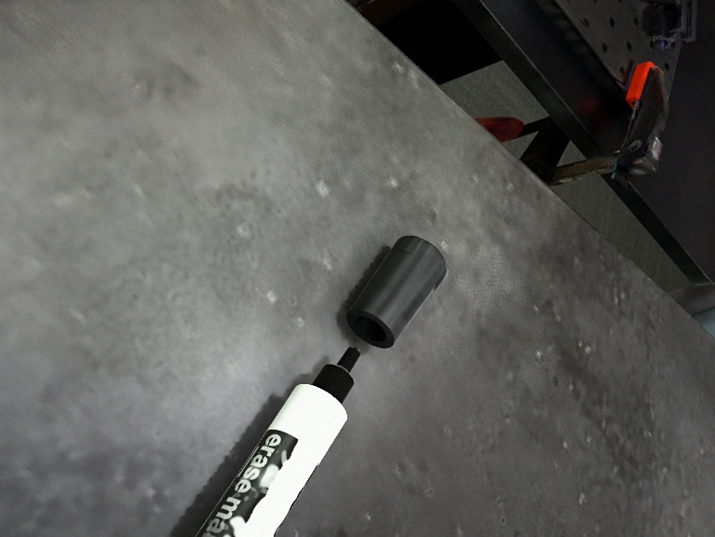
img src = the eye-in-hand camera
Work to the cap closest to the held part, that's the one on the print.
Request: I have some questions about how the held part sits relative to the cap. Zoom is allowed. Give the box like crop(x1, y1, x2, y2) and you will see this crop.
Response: crop(260, 290, 440, 470)
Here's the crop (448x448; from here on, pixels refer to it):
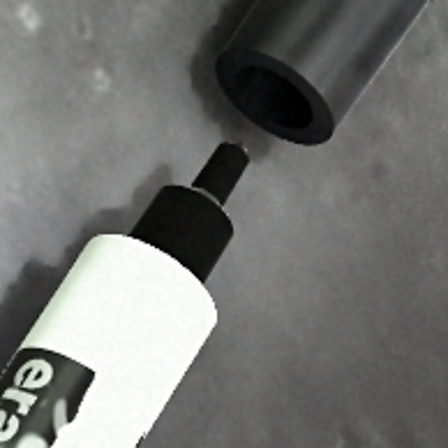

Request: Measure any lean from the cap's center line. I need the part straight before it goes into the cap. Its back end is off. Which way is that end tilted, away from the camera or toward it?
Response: Toward the camera.

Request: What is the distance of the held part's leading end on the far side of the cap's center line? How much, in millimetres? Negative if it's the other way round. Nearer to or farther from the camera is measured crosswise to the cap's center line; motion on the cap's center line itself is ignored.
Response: -3.6

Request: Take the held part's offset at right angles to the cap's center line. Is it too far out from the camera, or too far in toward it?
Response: Too far in toward the camera, 3.6 mm.

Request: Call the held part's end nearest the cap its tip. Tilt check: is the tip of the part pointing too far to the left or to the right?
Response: left

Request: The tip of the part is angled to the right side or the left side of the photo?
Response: It is angled to the left side.
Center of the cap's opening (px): [274, 97]
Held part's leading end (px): [241, 141]
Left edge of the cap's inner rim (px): [236, 71]
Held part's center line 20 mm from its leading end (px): [154, 277]
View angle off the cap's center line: 61°
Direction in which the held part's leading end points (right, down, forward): [0.47, -0.67, 0.58]
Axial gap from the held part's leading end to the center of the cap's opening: 9.0 mm
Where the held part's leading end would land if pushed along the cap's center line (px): [281, 84]
